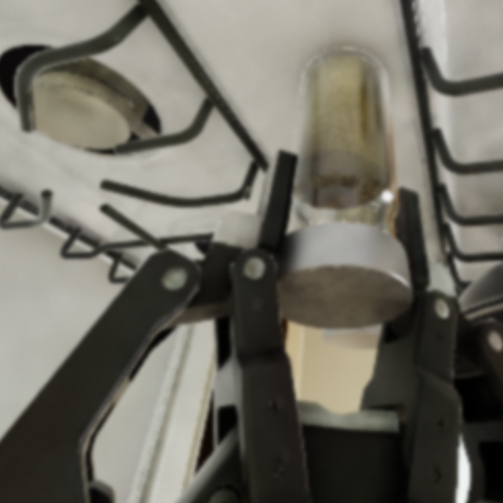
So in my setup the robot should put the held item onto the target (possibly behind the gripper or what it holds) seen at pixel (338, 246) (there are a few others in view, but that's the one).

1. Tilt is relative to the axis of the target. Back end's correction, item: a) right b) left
b
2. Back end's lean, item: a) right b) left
a
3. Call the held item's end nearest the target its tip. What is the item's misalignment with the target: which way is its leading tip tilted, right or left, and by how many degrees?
Left, 3 degrees
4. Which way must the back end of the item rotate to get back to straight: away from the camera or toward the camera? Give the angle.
Away from the camera, 6°
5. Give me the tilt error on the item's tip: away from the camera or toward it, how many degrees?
Away from the camera, 6°
